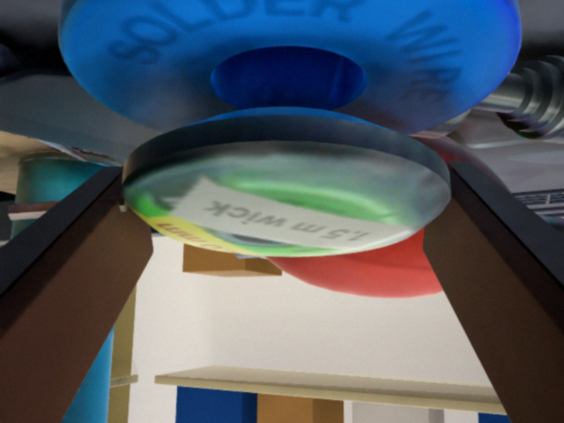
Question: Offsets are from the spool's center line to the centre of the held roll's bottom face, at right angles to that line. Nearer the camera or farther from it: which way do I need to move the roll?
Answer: Nearer the camera.

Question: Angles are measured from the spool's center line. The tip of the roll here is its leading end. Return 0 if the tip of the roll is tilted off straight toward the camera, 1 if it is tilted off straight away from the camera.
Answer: 1

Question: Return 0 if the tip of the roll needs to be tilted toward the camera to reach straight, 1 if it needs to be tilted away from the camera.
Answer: 0

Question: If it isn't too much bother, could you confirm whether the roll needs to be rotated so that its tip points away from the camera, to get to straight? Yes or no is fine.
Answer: No
